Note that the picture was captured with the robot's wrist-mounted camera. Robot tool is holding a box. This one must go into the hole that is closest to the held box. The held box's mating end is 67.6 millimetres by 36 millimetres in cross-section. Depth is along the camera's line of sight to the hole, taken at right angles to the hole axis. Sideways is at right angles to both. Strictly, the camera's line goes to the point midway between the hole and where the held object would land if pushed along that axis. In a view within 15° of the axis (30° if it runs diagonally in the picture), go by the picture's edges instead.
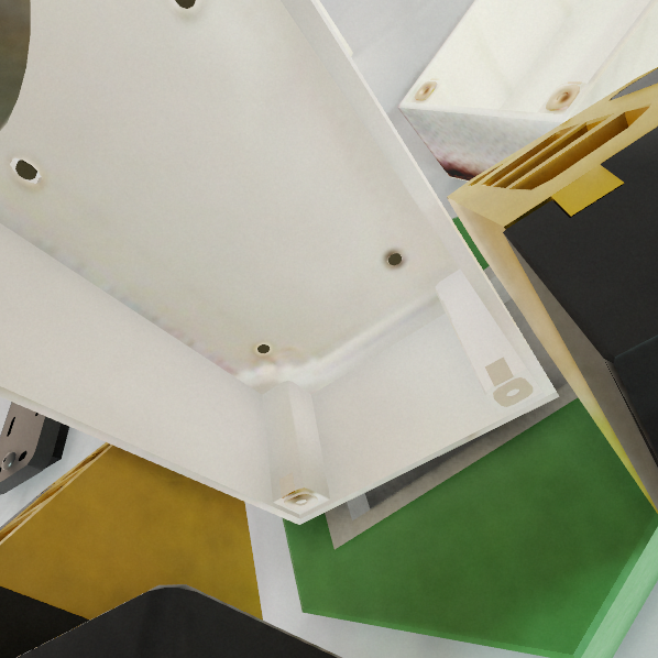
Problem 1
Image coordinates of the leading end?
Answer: [395, 405]
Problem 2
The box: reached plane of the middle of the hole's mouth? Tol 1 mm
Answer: No
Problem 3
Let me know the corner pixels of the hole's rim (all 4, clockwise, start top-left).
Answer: [318, 410], [514, 261], [601, 361], [352, 520]
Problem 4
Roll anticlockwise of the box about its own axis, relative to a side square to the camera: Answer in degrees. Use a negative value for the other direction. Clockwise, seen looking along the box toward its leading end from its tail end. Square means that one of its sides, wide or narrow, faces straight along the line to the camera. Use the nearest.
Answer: -26.5
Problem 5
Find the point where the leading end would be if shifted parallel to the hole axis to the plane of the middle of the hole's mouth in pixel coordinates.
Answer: [416, 420]
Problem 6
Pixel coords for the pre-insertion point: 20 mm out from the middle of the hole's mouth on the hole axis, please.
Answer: [392, 356]
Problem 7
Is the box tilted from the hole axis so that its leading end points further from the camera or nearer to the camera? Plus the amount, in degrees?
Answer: Further, 1.3°
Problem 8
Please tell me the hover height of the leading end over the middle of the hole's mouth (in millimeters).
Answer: 10.2 mm
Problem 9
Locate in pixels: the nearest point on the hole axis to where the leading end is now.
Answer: [413, 374]
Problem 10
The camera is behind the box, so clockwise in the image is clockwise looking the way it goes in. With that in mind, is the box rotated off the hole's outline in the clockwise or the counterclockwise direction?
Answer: It's rotated off in the clockwise direction.
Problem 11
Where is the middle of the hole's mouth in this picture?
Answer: [433, 390]
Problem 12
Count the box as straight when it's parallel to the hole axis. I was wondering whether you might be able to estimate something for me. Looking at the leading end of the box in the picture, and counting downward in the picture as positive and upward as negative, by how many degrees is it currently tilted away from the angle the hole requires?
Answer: +2.9°
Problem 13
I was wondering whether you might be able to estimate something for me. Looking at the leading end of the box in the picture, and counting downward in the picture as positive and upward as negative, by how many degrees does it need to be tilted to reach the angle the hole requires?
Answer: -2.9°
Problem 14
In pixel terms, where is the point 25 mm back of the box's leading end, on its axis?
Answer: [337, 357]
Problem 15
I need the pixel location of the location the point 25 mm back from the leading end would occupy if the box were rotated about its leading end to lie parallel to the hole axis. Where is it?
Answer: [332, 361]
